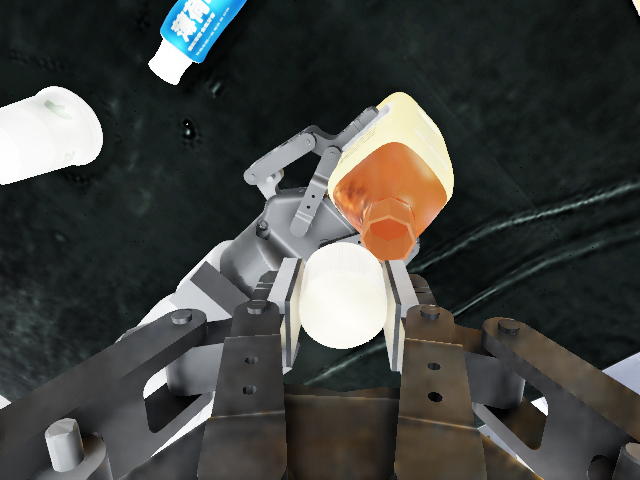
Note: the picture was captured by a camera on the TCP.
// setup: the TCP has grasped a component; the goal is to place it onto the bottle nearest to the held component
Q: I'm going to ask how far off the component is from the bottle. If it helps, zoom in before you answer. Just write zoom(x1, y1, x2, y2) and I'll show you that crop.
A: zoom(280, 190, 470, 380)
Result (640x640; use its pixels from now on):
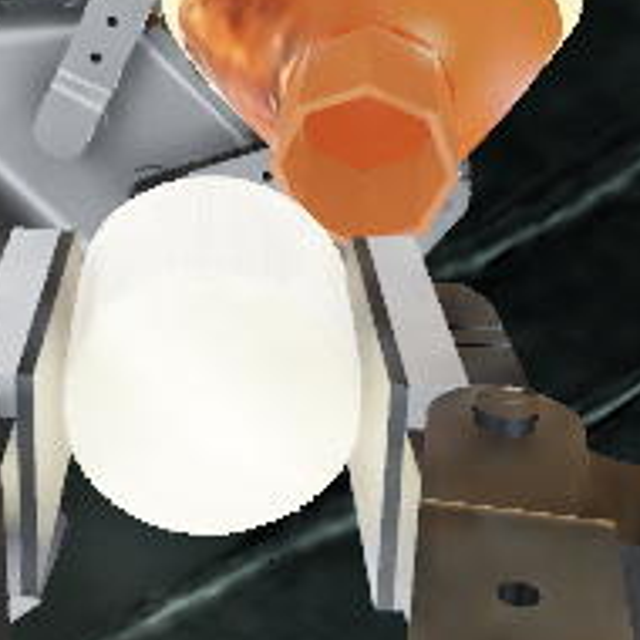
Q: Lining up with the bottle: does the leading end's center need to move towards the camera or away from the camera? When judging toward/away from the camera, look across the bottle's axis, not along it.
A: towards
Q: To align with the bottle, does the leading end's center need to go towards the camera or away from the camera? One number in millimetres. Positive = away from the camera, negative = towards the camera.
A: -3.4
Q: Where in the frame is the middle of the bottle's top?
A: (363, 171)
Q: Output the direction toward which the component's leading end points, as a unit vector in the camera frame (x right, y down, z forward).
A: [0.06, -0.36, 0.93]
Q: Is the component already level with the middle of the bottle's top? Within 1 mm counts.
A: no
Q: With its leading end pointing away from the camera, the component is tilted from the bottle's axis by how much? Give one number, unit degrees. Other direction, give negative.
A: +6
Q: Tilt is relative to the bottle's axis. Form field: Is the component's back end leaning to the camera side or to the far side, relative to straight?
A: The back end leans 6° to the camera side.
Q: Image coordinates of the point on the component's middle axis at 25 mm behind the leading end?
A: (212, 412)
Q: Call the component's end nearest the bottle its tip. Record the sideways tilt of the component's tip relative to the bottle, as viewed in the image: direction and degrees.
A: Left, 6°
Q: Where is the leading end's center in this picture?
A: (214, 299)
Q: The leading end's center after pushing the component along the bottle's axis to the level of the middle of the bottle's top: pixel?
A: (243, 176)
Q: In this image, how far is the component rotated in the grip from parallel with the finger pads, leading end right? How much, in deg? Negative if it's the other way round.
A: 0
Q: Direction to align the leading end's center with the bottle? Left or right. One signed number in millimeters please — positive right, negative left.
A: +15.4
